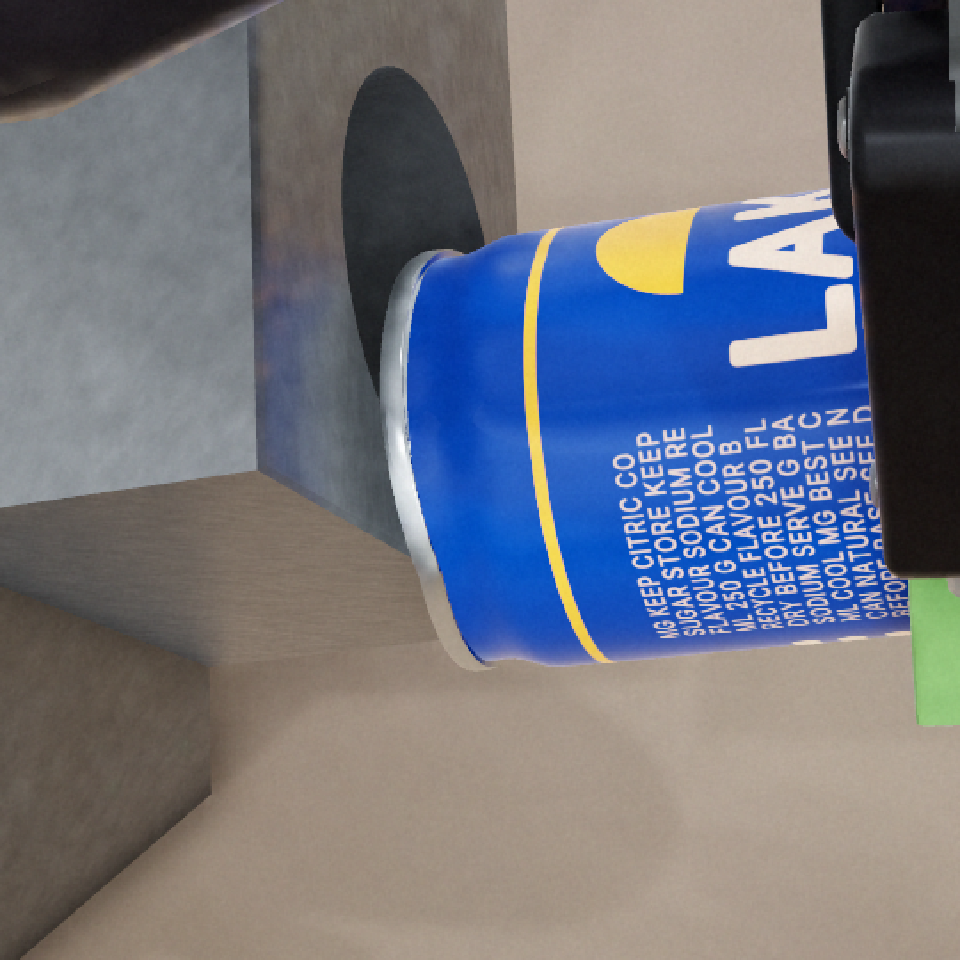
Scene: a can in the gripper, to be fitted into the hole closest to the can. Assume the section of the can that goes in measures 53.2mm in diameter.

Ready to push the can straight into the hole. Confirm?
No. Swing the can's tail end 3° closer to the camera, pivoting on its leading end. Shift the can 23 mm up in the image and 11 mm farther from the camera. Then push it straight in.

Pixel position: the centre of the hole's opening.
[425, 280]

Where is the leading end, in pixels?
[442, 462]

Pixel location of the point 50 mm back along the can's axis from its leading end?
[845, 412]

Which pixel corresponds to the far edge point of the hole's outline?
[491, 276]

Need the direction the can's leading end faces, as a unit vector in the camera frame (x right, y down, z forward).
[-0.95, 0.11, 0.29]

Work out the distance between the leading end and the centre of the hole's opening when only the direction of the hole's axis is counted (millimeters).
2 mm

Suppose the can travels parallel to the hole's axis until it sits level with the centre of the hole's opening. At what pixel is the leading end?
[424, 465]
